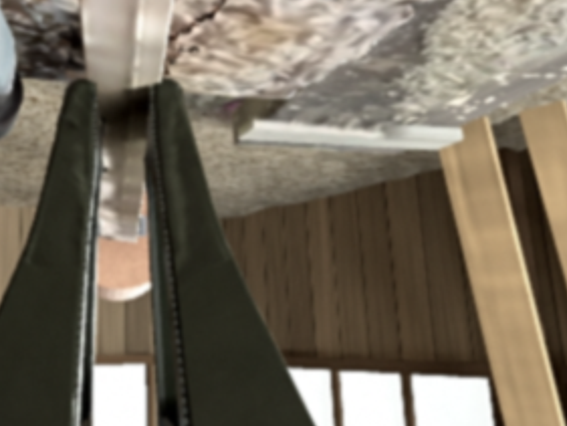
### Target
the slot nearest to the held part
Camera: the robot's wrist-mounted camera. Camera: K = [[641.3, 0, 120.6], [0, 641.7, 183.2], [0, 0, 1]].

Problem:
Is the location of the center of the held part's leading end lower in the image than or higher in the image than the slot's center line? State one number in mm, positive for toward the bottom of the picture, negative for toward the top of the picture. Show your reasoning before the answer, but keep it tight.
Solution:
Leading end at (119, 234), slot at (120, 225)
Gap along the axis ≈ 0.5 mm
Pushed straight in, it lands at (119, 235)
Its miss has a component of 9.3 px toward the bottom of the picture
Scale that way ≈ 3.29 px/mm
Offset = 9.3 / 3.29 = 2.8 mm
Answer: 2.8

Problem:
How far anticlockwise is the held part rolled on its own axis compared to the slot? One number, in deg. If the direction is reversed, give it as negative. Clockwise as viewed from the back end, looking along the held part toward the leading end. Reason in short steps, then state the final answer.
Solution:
Across its leading end, its midline runs from (101, 232) to (137, 236)
Matched to the slot, that would run from (101, 234) to (137, 234)
So it's rolled about 7° clockwise
Answer: -7

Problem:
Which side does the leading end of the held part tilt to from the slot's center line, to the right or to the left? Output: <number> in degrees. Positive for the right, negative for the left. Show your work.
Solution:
Leading end at (119, 234)
50 mm back along its center line: (121, 163)
If it were straight, that would be at (124, 199)
The difference has a component of 3.2 px to the left
At about 4.43 px/mm, that's 3.2 / 4.43 = 0.7 mm
Its back end leans asin(0.7 / 50) = 1° that way, so its leading end points to the right
Answer: 1

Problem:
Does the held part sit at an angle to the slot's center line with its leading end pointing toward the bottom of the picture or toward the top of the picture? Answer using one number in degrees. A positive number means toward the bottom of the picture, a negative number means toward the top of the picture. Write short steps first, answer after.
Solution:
Leading end at (119, 234)
50 mm back along its center line: (121, 163)
If it were straight, that would be at (124, 199)
The difference has a component of 35.9 px toward the top of the picture
At about 4.31 px/mm, that's 35.9 / 4.31 = 8.3 mm
Its back end leans asin(8.3 / 50) = 10° that way, so its leading end points toward the bottom of the picture
Answer: 10

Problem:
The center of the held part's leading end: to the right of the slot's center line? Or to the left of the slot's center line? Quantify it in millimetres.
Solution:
0.4 mm left

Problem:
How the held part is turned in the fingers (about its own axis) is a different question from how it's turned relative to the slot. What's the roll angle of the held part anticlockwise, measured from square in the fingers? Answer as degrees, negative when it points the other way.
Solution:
-7
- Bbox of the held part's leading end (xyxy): [100, 226, 137, 243]
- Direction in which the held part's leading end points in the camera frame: [-0.01, 0.40, 0.92]
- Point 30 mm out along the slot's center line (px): (123, 205)
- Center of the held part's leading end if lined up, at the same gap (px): (120, 225)
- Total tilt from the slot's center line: 10 degrees
